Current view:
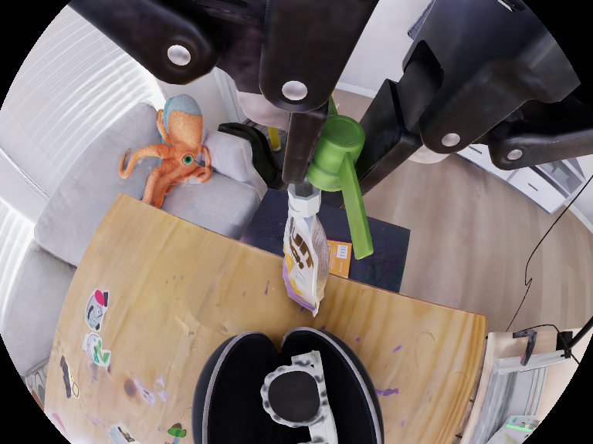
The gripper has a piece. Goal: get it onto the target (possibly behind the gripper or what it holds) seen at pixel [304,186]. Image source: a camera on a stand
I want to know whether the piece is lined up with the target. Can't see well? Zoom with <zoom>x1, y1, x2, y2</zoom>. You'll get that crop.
<zoom>240, 80, 370, 210</zoom>
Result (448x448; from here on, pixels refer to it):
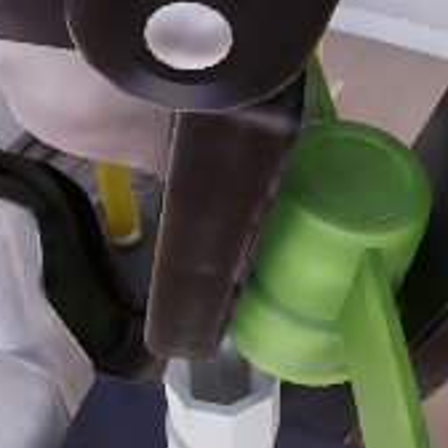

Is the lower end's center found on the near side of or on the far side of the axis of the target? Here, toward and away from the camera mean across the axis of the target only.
far side

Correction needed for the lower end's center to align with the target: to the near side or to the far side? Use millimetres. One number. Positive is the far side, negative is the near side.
-2.0

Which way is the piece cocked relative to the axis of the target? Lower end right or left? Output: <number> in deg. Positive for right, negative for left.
-7.8

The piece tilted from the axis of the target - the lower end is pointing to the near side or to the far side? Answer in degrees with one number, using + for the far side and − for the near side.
+9.5

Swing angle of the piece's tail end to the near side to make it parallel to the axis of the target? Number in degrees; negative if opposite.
-9.5

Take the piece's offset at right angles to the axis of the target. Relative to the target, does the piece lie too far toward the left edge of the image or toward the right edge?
It lies too far toward the right edge.

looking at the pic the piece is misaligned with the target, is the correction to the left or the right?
to the left

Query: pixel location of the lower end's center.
(306, 306)

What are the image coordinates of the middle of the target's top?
(222, 368)

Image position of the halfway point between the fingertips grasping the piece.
(295, 294)

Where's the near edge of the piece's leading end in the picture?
(306, 387)

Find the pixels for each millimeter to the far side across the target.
7.4

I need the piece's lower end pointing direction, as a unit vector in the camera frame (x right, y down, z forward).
[-0.06, 0.32, 0.95]

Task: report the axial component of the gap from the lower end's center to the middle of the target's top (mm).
7.8 mm

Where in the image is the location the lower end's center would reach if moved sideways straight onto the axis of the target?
(219, 319)

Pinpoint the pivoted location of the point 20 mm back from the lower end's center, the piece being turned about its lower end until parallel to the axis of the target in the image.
(316, 141)

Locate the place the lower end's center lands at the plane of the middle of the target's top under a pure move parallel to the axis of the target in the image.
(303, 354)
